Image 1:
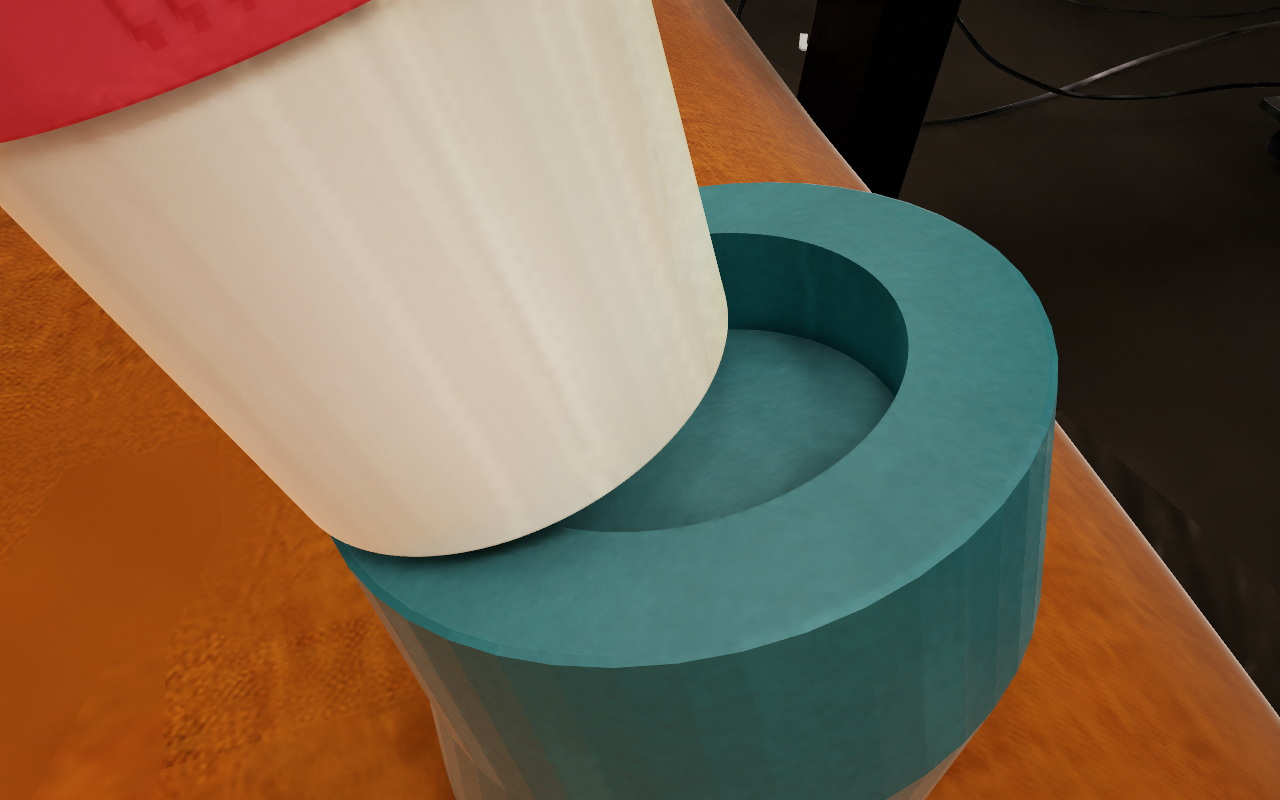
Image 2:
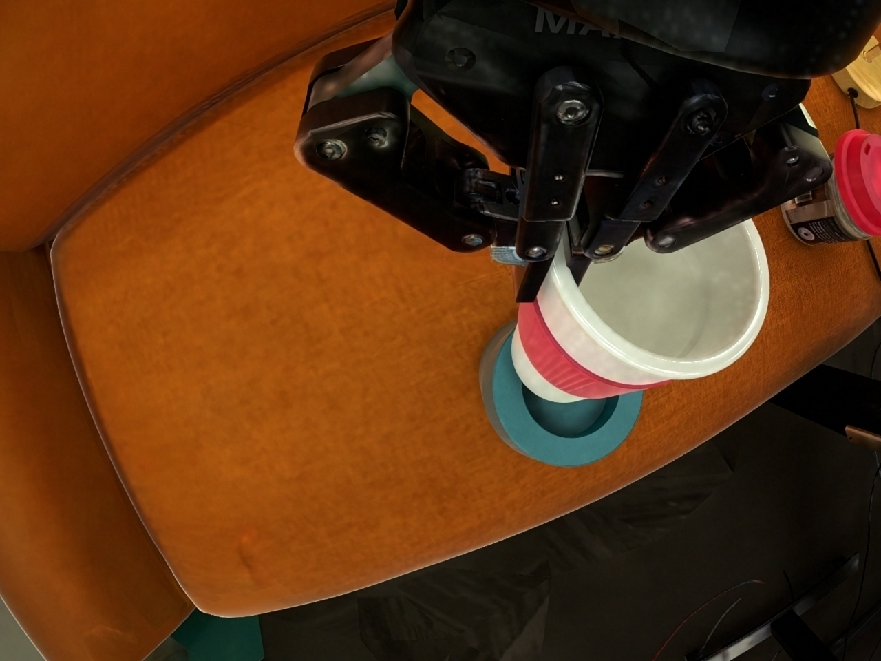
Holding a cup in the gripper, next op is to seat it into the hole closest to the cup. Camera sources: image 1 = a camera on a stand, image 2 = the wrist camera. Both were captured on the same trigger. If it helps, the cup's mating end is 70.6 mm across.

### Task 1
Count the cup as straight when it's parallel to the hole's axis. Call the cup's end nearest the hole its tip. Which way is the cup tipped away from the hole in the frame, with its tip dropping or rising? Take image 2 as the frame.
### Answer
dropping

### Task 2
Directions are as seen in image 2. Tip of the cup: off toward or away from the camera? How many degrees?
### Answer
Away, 3°

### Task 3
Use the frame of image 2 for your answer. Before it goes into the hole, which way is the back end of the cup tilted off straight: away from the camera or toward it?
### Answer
The back end is tilted 3° toward the camera.

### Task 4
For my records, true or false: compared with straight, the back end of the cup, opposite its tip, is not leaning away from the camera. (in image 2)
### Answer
True

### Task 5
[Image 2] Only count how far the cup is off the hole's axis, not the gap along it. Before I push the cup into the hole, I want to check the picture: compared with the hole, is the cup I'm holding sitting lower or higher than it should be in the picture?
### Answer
higher

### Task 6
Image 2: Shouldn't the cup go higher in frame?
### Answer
No

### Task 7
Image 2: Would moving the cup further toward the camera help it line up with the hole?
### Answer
No

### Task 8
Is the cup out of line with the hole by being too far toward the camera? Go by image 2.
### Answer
Yes

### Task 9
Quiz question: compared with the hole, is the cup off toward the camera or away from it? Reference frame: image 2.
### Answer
Toward it
